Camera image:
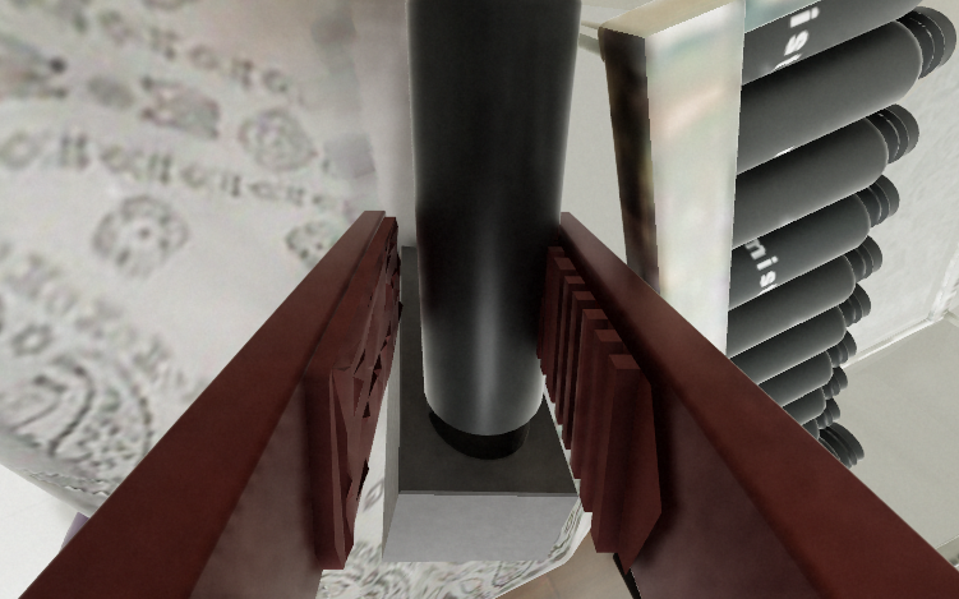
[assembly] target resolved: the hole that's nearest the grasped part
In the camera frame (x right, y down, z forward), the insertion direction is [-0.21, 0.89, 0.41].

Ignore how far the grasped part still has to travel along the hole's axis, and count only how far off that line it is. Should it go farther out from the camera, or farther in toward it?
Farther out from the camera, 11 mm.

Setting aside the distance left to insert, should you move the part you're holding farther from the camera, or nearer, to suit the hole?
Farther

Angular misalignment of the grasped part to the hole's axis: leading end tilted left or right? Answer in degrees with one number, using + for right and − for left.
+12

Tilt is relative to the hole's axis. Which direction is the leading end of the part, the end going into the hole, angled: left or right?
right

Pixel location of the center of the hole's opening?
(478, 407)

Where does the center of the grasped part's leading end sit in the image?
(483, 387)

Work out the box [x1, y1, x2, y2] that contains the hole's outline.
[426, 365, 529, 459]

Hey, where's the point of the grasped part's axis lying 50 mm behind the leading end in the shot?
(489, 144)

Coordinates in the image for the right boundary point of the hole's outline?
(529, 430)

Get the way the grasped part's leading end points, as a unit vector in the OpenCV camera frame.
[0.01, 0.91, 0.41]

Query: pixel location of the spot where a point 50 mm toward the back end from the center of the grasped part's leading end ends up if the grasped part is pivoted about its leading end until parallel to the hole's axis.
(560, 153)

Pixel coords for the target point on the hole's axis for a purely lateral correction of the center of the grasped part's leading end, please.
(497, 351)

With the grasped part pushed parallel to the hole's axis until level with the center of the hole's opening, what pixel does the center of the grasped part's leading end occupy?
(463, 446)
